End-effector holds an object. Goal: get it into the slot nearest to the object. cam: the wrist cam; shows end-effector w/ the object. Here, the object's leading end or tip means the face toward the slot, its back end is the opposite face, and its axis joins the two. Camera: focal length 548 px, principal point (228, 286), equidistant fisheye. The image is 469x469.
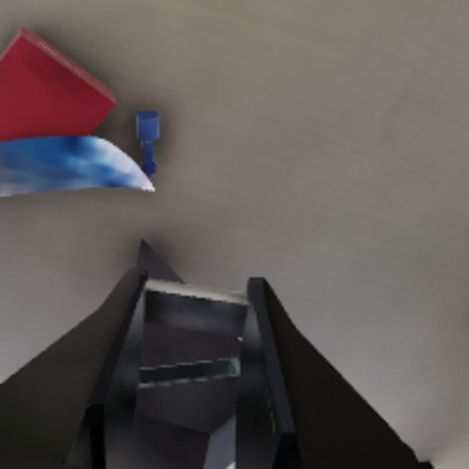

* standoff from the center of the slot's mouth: 20 mm
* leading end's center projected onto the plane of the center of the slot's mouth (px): (188, 372)
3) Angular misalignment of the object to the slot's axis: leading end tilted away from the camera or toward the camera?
toward
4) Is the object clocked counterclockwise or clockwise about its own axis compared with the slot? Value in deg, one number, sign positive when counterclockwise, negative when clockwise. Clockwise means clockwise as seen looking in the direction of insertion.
-22.0
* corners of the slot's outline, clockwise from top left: (136, 370), (231, 358), (238, 374), (141, 386)
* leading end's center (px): (194, 324)
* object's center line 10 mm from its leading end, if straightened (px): (198, 297)
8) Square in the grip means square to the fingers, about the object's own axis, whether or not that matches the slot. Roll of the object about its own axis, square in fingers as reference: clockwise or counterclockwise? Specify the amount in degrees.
4.2 degrees clockwise
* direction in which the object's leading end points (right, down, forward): [-0.14, 0.85, 0.50]
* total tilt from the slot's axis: 6.6 degrees
